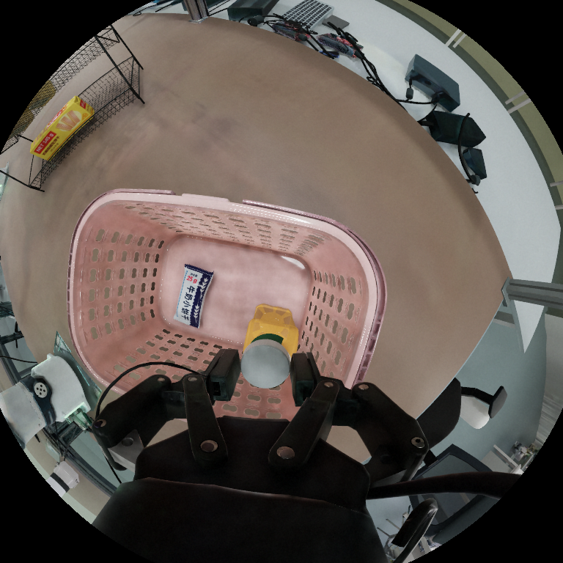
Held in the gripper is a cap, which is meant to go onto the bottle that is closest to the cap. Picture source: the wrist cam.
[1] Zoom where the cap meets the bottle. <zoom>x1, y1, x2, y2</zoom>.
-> <zoom>210, 290, 330, 410</zoom>
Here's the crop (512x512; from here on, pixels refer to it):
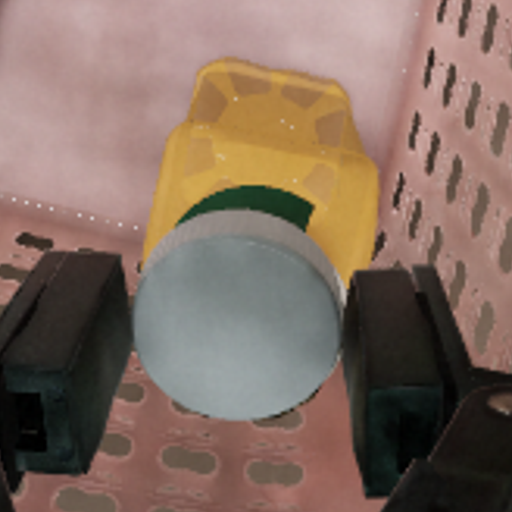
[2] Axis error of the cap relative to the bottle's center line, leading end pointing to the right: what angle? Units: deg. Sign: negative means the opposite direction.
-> +0.6
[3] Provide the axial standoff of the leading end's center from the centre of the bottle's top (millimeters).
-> 3.2
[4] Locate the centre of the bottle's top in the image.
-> [250, 352]
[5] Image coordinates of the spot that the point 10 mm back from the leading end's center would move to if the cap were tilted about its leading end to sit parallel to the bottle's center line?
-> [236, 328]
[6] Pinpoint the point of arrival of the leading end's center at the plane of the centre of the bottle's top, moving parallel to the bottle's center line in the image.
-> [239, 297]
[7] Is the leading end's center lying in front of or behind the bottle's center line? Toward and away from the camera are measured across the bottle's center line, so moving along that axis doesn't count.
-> In front
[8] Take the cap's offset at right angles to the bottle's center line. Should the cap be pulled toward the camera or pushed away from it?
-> pushed
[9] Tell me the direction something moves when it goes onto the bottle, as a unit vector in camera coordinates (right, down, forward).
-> [-0.02, -0.08, 1.00]
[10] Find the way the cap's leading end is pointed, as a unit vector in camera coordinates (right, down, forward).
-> [-0.02, -0.05, 1.00]
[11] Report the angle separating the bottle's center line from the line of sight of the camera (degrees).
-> 29.3
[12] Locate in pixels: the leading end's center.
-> [238, 304]
